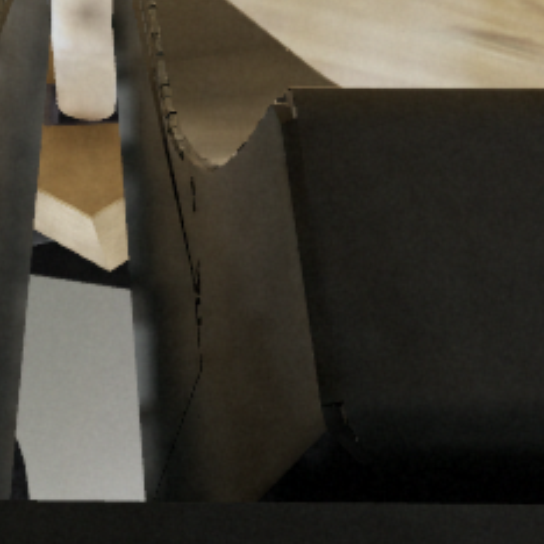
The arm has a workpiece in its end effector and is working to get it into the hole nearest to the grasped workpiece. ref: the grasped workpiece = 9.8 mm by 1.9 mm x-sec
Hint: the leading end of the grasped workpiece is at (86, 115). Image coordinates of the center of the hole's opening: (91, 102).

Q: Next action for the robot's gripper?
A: Swing the workpiece's tail end 6° left, pivoting on its leading end. Turn it 6° counterclockwise, as seen from its tail end. Move the workpiece 3.4 mm away from the camera. Then push it straight in.
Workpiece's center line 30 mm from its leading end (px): (83, 32)

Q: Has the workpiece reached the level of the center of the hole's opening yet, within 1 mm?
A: No
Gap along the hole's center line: 3.0 mm
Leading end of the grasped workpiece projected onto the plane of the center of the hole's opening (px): (88, 122)
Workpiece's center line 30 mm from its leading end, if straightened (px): (63, 37)
